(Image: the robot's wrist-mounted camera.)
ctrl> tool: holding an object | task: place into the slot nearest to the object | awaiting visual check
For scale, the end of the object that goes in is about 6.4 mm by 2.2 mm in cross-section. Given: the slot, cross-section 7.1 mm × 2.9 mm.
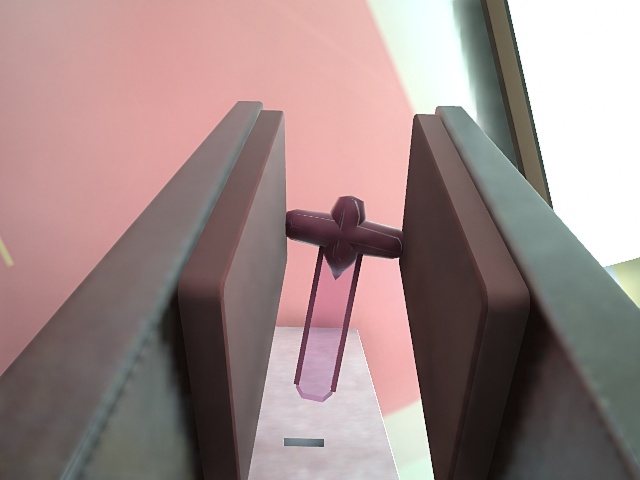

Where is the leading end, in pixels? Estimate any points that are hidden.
(312, 397)
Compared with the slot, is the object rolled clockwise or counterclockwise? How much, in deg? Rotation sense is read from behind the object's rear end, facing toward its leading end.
4° clockwise
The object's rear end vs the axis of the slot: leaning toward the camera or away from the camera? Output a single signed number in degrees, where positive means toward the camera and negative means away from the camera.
2
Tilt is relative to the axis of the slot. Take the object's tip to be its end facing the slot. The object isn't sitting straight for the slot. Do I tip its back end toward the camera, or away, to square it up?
Away
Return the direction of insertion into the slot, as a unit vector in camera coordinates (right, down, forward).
[-0.03, 0.99, 0.11]
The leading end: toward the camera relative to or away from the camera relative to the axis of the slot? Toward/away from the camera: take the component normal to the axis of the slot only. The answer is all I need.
Toward
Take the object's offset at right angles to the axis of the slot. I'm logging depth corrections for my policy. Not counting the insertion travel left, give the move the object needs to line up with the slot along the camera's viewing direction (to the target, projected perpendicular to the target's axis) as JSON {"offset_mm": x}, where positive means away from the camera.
{"offset_mm": 10.0}
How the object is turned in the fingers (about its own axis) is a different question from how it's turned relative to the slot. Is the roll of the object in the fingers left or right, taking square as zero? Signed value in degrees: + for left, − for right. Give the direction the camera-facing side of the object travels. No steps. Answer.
2
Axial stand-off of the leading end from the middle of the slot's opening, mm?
12.3 mm
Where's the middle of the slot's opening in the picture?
(303, 442)
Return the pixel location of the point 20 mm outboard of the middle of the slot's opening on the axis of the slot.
(306, 329)
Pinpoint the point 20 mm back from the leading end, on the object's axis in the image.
(337, 270)
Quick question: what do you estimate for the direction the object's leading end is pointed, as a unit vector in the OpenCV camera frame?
[-0.18, 0.97, 0.14]
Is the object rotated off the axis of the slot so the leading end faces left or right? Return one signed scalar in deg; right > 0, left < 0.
-9
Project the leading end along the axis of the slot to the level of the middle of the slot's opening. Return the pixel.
(310, 473)
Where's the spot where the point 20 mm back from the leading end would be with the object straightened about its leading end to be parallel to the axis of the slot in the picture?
(316, 267)
